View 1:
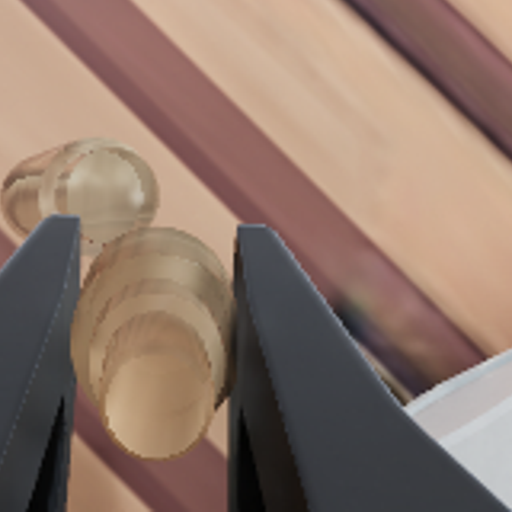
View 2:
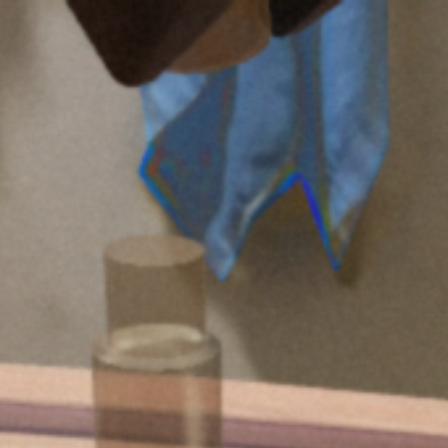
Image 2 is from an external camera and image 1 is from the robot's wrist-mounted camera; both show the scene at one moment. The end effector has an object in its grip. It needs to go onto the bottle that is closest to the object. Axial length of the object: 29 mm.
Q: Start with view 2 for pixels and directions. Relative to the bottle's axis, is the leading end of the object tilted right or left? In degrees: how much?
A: 6° right
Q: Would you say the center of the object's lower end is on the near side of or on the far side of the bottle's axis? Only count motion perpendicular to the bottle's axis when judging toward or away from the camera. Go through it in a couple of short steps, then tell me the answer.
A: Leading end at [198, 40], bottle at [154, 249]
Gap along the axis ≈ 23.6 mm
Pushed straight on, it lands at [203, 275]
Its miss has a component of 26.0 px to the near side
Scale that way ≈ 3.12 px/mm
Offset = 26.0 / 3.12 = 8.3 mm
Answer: near side
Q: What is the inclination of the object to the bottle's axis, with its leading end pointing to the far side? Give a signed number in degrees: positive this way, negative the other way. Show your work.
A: If it were straight, the object would be seen about 78° from end-on
It's seen about 65° from end-on
Its rear end leans 78 - 65 = 13° to the near side, so its leading end points to the far side
Answer: 13
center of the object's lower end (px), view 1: [157, 305]
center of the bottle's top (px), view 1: [113, 195]
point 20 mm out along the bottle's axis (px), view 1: [147, 194]
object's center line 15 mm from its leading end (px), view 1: [156, 349]
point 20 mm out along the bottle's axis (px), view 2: [147, 58]
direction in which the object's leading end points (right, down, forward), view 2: [0.04, 0.76, 0.65]
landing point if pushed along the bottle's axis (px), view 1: [115, 288]
